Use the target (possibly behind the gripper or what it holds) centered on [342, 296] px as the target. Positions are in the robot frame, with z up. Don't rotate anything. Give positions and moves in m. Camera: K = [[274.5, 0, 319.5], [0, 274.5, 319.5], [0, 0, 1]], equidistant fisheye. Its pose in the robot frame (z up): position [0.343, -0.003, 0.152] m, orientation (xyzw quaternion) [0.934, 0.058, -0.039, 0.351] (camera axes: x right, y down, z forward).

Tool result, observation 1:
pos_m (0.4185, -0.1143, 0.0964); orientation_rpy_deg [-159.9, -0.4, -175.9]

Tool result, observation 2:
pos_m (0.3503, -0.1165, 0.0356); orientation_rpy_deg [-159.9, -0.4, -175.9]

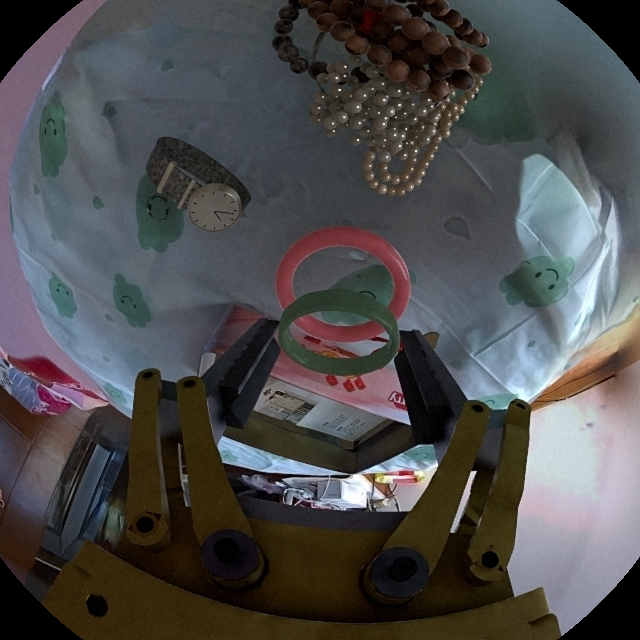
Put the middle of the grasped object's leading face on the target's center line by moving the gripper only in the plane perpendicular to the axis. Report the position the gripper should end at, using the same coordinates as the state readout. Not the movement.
(0.3494, -0.1060, 0.0356)
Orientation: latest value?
[-159.9, -0.4, -175.9]
